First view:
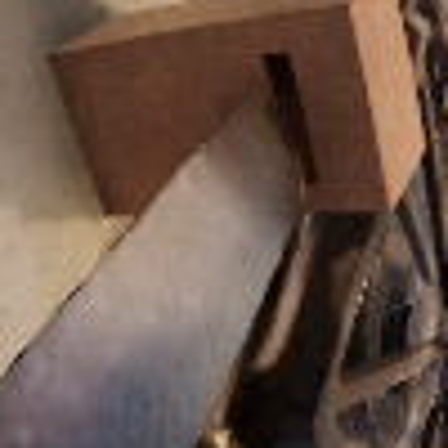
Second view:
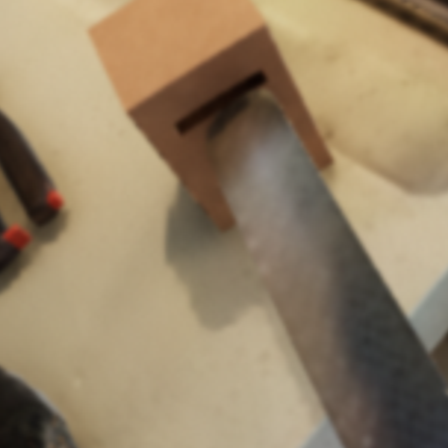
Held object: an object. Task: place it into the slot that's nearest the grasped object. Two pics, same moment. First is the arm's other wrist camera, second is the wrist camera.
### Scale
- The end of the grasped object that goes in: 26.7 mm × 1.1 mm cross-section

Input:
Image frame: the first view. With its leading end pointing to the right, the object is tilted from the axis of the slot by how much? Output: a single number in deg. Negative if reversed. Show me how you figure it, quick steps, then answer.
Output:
Leading end at (285, 130)
50 mm back along its center line: (236, 221)
If it were straight, that would be at (191, 232)
The difference has a component of 40.9 px to the right
At about 5.54 px/mm, that's 40.9 / 5.54 = 7.4 mm
Its back end leans asin(7.4 / 50) = 9° that way, so its leading end points to the left
Final answer: -9
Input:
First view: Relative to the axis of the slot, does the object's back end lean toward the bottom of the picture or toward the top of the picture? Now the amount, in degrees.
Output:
6° up
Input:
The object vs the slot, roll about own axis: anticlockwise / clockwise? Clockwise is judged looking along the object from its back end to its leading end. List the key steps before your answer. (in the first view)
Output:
Across its leading end, its midline runs from (270, 101) to (299, 160)
Matched to the slot, that would run from (278, 99) to (292, 161)
So it's rolled about 13° anticlockwise
Final answer: anticlockwise
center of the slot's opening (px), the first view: (292, 120)
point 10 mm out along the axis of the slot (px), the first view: (277, 136)
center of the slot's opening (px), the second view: (220, 102)
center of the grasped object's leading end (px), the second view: (228, 105)
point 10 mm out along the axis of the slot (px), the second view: (232, 123)
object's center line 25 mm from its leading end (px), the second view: (254, 153)
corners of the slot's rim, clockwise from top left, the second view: (171, 125), (262, 68), (268, 80), (179, 136)
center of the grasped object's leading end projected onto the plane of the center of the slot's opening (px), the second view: (226, 102)
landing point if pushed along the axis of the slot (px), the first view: (288, 128)
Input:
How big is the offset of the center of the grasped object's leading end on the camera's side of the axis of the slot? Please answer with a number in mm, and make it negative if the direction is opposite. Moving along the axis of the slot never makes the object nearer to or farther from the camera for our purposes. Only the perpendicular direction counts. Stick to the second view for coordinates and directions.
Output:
-1.6
